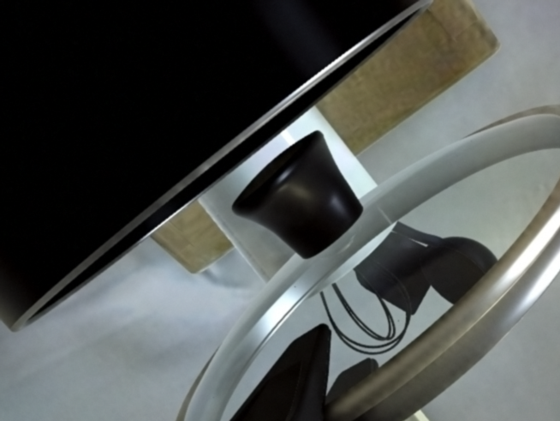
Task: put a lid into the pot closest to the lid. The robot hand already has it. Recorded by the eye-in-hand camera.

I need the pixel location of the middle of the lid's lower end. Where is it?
(271, 160)

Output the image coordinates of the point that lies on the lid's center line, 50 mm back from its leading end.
(366, 271)

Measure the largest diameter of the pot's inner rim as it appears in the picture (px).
520 px

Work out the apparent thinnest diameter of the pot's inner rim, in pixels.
19 px

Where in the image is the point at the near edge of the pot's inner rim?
(214, 162)

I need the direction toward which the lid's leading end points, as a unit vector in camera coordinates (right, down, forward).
[-0.64, -0.74, -0.19]

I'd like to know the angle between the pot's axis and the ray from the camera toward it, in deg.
88 degrees

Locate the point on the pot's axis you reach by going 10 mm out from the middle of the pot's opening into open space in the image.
(249, 188)

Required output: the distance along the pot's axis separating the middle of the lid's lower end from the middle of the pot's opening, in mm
7 mm

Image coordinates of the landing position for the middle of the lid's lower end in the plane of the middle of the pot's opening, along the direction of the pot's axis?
(257, 143)

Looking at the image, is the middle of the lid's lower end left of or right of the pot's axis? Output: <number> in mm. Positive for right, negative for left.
+12

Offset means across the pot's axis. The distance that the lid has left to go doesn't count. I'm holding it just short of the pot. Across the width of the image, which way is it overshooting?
To the right.

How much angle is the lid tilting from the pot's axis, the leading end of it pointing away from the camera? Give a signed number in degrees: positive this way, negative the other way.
-1

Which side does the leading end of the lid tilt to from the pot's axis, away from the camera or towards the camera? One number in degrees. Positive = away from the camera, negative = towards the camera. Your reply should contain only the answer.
-1

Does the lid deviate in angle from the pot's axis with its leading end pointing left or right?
left

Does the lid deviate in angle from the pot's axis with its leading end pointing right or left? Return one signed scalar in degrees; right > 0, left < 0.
-2

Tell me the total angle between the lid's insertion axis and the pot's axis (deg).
2 degrees
